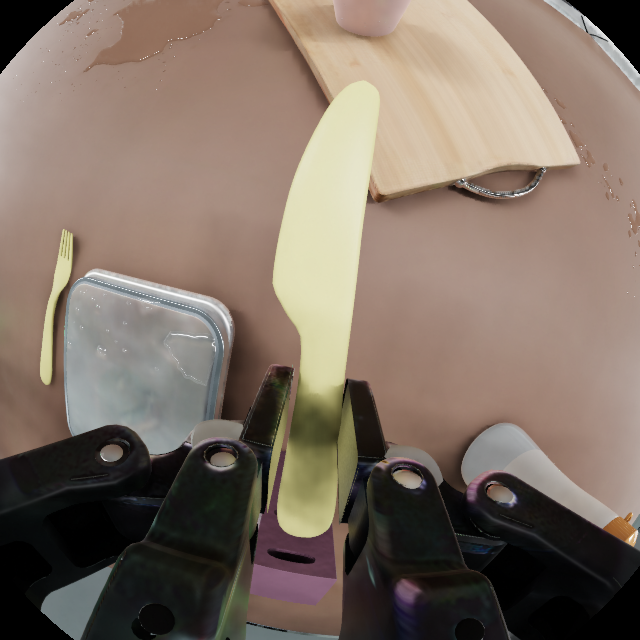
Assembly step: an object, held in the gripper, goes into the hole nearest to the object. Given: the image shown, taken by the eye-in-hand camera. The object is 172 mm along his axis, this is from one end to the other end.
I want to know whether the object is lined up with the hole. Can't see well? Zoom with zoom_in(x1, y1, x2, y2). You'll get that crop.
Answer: zoom_in(220, 380, 430, 590)
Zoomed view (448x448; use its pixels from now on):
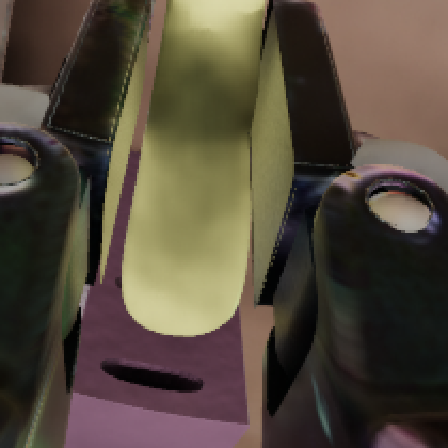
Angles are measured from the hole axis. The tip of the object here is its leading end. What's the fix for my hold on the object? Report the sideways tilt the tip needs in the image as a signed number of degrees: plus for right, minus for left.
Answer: -10°
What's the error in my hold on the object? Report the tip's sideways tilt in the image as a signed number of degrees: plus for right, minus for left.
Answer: 10°
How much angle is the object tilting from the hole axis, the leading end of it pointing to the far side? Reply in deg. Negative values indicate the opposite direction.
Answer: 11
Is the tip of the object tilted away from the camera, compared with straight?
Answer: Yes
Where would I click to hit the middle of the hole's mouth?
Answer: [152, 375]
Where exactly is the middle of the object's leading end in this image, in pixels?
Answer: [176, 331]
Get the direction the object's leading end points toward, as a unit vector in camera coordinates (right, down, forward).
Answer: [-0.11, 0.97, 0.21]
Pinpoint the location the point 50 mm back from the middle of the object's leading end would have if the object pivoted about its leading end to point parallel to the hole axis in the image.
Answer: [261, 154]
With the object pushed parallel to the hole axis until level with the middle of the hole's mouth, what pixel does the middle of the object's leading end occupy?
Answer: [152, 376]
